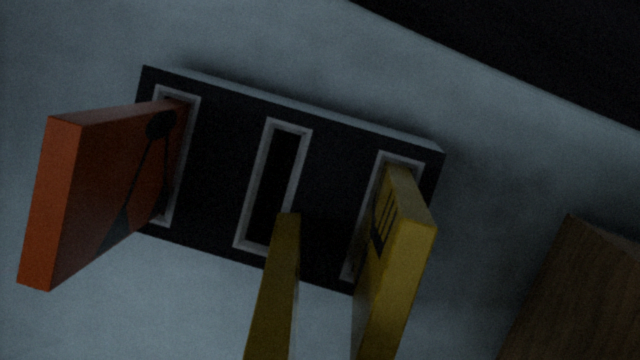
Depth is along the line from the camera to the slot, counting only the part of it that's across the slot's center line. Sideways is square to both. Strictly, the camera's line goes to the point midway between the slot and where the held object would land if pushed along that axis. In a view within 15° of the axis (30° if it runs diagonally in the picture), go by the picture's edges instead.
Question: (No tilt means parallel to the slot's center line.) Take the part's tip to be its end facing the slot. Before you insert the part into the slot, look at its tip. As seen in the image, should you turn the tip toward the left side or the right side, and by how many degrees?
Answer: The right side, 4.6 degrees
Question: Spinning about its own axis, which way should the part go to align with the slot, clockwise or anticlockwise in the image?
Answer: It should go clockwise.
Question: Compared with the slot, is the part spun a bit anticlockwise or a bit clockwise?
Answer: anticlockwise
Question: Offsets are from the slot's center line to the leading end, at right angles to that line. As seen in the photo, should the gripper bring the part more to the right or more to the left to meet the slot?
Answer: It should bring it more to the left.
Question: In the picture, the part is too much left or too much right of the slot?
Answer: Too much right
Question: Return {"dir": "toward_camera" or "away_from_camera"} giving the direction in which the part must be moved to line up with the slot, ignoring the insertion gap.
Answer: {"dir": "toward_camera"}
